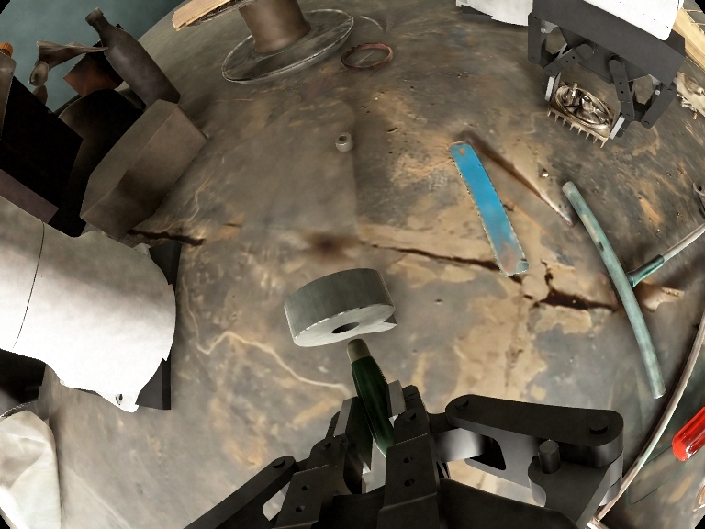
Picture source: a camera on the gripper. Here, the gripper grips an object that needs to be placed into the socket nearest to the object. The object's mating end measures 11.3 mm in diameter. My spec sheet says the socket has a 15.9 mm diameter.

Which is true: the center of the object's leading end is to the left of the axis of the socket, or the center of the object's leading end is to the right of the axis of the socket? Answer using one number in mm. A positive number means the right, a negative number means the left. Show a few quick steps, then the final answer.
Leading end at (354, 340), socket at (345, 328)
Gap along the axis ≈ 7.6 mm
Pushed straight in, it lands at (349, 327)
Its miss has a component of 3.8 px to the right
Scale that way ≈ 1.84 px/mm
Offset = 3.8 / 1.84 = 2.1 mm
=> 2.1

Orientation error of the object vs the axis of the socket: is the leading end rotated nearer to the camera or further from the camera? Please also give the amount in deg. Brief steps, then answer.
If it were straight, the object would be seen about 79° from end-on
It's seen about 71° from end-on
Its tail end leans 79 - 71 = 8° nearer to the camera, so its leading end points further from the camera
=> 8° further
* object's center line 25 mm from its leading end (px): (370, 383)
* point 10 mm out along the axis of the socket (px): (351, 345)
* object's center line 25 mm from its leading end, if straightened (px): (370, 383)
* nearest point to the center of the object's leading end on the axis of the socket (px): (350, 341)
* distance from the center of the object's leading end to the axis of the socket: 2.8 mm
